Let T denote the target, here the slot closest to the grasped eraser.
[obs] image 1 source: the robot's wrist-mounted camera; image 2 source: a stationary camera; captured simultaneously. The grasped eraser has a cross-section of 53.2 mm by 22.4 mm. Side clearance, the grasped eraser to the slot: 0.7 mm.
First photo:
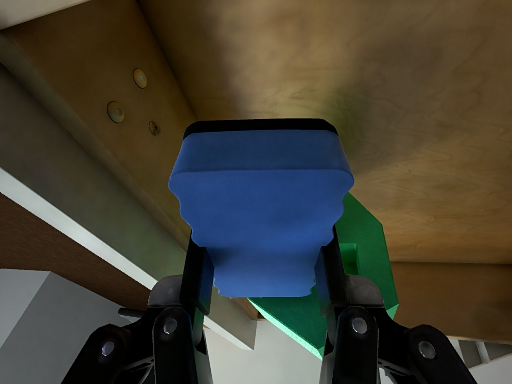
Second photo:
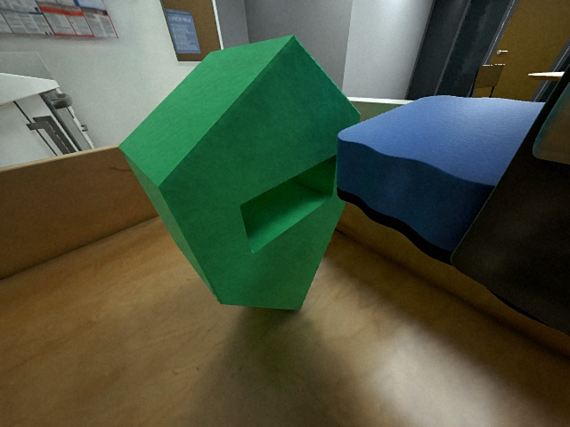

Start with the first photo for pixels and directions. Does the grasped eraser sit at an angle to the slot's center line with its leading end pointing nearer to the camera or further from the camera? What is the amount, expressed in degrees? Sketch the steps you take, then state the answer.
If it were straight, the grasped eraser would be seen about 26° from end-on
It's seen about 20° from end-on
Its back end leans 26 - 20 = 6° nearer to the camera, so its leading end points further from the camera
=> 6° further

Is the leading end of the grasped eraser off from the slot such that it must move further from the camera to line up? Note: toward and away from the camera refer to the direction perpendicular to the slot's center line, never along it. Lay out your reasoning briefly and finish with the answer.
The first photo: leading end at (264, 278), slot at (315, 260)
The second photo: leading end at (378, 143), slot at (298, 199)
Let g be the gap along the axis, d the offset away from the first photo's camera, and s the offset to the right in the first photo
s ≈ -34.3 mm
In the first photo it looks -4.3 mm out along the axis: 0.43 g + 0.88 d + 0.19 s = -4.3
In the second photo it looks 18.4 mm out along the axis: 0.83 g + 0.52 d - 0.22 s = 18.4
Solving: g = 16.6 mm, d = -5.6 mm
=> Yes

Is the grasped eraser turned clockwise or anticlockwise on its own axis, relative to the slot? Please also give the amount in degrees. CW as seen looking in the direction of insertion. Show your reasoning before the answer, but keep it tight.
Across its leading end, its midline runs from (227, 278) to (301, 278)
Matched to the slot, that would run from (228, 274) to (302, 282)
So it's rolled about 6° anticlockwise
=> 6° anticlockwise

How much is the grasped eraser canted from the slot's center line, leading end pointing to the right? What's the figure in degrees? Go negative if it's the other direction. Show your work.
Leading end at (264, 278)
50 mm back along its center line: (263, 238)
If it were straight, that would be at (237, 237)
The difference has a component of 23.8 px to the right
At about 2.16 px/mm, that's 23.8 / 2.16 = 11.0 mm
Its back end leans asin(11.0 / 50) = 13° that way, so its leading end points to the left
=> -13
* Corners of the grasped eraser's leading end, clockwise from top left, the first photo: (229, 261), (300, 260), (303, 297), (226, 297)
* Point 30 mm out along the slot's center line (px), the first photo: (309, 237)
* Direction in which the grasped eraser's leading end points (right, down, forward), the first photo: [0.04, 0.63, 0.78]
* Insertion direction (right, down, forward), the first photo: [0.28, 0.63, 0.73]
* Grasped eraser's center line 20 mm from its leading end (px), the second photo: (431, 158)
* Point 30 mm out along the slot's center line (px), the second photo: (365, 232)
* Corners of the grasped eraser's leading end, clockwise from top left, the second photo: (334, 131), (422, 96), (407, 151), (333, 189)
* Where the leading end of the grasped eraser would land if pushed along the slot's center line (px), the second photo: (341, 136)
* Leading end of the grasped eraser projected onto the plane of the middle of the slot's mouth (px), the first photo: (271, 288)
